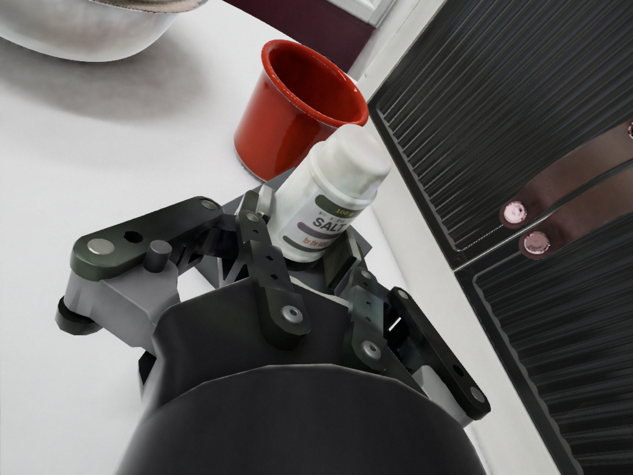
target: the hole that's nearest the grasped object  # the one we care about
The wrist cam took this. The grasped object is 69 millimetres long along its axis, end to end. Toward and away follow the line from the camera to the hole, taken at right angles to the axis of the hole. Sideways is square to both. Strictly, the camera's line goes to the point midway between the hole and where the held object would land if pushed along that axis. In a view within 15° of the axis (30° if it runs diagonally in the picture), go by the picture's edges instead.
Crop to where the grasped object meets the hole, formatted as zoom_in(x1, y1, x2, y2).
zoom_in(200, 100, 430, 330)
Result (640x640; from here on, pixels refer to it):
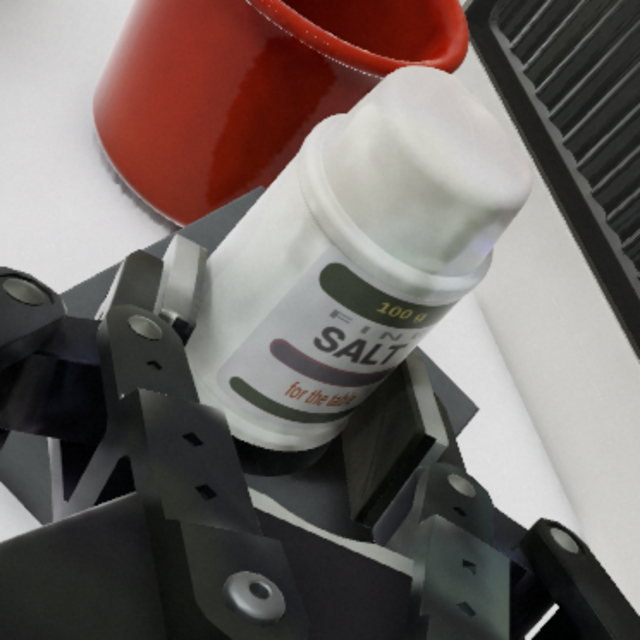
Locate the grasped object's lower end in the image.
(261, 357)
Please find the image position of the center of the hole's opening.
(245, 380)
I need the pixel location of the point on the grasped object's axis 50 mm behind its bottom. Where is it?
(399, 198)
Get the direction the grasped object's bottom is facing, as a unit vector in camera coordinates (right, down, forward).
[-0.51, 0.52, 0.68]
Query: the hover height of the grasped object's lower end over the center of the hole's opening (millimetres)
8.3 mm
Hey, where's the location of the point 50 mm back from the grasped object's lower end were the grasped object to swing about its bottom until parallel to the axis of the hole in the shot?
(398, 195)
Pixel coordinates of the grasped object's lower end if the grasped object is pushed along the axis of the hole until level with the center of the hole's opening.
(243, 379)
